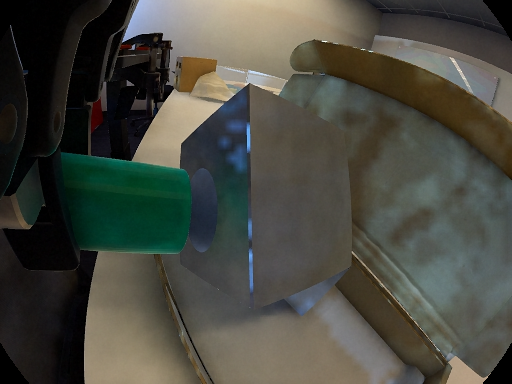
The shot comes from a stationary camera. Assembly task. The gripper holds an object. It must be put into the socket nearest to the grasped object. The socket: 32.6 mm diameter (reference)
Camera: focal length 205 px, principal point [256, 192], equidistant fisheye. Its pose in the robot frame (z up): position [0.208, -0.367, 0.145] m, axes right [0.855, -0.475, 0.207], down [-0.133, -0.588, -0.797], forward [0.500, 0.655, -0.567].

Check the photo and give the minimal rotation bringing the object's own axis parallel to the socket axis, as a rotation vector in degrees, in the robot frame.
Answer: [1, -2, 3]
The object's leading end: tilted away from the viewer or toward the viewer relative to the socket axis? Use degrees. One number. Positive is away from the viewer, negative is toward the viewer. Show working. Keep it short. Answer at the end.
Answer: If it were straight, the object would be seen about 73° from end-on
It's seen about 75° from end-on
Its back end leans 75 - 73 = 2° away from the viewer, so its leading end points toward the viewer
Final answer: -2
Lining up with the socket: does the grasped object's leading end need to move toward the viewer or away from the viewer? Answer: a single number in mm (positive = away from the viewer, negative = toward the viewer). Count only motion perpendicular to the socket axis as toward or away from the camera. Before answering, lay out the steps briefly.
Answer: Leading end at [178, 211], socket at [198, 210]
Gap along the axis ≈ 8.1 mm
Pushed straight in, it lands at [198, 211]
Its miss has a component of 0.5 px away from the viewer
Scale that way ≈ 0.95 px/mm
Offset = 0.5 / 0.95 = 0.5 mm
Final answer: -0.5
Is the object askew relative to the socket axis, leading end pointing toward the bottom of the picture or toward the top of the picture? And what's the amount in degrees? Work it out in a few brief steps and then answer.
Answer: Leading end at [178, 211]
30 mm back along its center line: [98, 204]
If it were straight, that would be at [98, 209]
The difference has a component of 5.5 px toward the top of the picture
At about 2.98 px/mm, that's 5.5 / 2.98 = 1.8 mm
Its back end leans asin(1.8 / 30) = 3° that way, so its leading end points toward the bottom of the picture
Final answer: 3° down
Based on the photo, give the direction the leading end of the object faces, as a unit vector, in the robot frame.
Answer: [0.96, -0.06, -0.26]
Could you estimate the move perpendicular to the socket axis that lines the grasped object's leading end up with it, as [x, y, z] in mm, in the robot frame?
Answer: [0.2, 0.0, 0.8]
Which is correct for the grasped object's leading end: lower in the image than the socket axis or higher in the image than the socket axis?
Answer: Lower
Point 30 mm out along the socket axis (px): [120, 208]
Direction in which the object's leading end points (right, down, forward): [0.80, 0.11, 0.59]
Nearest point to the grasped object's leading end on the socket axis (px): [178, 210]
